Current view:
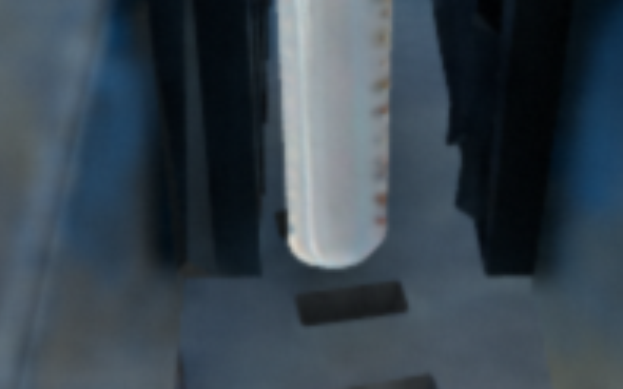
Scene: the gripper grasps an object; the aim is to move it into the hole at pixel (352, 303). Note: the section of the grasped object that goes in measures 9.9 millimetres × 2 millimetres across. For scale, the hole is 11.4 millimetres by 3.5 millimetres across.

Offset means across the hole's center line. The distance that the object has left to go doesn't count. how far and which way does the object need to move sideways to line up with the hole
2.7 mm right

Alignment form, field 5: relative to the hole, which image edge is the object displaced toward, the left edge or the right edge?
Left edge

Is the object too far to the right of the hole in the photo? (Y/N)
N

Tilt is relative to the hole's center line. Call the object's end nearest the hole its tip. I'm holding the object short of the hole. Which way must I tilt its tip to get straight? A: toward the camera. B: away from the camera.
A

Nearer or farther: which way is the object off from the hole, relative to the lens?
Farther

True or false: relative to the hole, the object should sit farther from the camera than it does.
False

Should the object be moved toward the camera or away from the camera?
toward the camera

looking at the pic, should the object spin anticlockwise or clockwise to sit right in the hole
anticlockwise

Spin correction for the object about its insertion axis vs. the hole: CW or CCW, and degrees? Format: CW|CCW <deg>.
CCW 11.4

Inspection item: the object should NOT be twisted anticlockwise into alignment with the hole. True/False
False

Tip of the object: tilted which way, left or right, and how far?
7.4° to the right

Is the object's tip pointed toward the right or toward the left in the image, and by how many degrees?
Toward the right, 7.4°

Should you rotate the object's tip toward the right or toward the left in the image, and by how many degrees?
Toward the left, 7.4°
